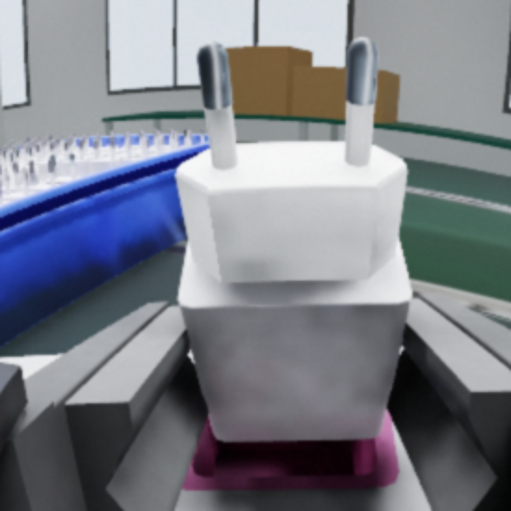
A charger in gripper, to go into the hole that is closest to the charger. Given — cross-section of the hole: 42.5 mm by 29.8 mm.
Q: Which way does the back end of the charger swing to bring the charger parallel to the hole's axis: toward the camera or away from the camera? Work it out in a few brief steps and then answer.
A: If it were straight, the charger would be seen about 38° from end-on
It's seen about 35° from end-on
Its back end leans 38 - 35 = 3° toward the camera, so its leading end points away from the camera
Answer: Away

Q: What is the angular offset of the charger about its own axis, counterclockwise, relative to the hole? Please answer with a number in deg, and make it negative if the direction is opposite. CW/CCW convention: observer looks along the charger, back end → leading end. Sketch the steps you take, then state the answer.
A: Across its leading end, its midline runs from (216, 397) to (377, 394)
Matched to the hole, that would run from (215, 398) to (377, 393)
So it's rolled about 1° clockwise
Answer: -1

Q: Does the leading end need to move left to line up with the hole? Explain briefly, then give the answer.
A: Leading end at (296, 395), hole at (283, 421)
Gap along the axis ≈ 6.8 mm
Pushed straight in, it lands at (296, 412)
Its miss has a component of 12.6 px right
Scale that way ≈ 4.18 px/mm
Offset = 12.6 / 4.18 = 3.0 mm
Answer: Yes

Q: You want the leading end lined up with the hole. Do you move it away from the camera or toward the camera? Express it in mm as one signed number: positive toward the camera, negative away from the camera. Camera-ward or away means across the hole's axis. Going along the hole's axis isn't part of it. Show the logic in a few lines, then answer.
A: Leading end at (296, 395), hole at (283, 421)
Gap along the axis ≈ 6.8 mm
Pushed straight in, it lands at (296, 412)
Its miss has a component of 8.7 px away from the camera
Scale that way ≈ 3.4 px/mm
Offset = 8.7 / 3.4 = 2.6 mm
Answer: 2.6

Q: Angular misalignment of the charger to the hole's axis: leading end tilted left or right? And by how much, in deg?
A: 1° right

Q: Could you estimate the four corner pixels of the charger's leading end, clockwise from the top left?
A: (219, 355), (372, 352), (383, 440), (212, 443)

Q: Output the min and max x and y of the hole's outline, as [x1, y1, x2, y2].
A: [190, 372, 379, 477]
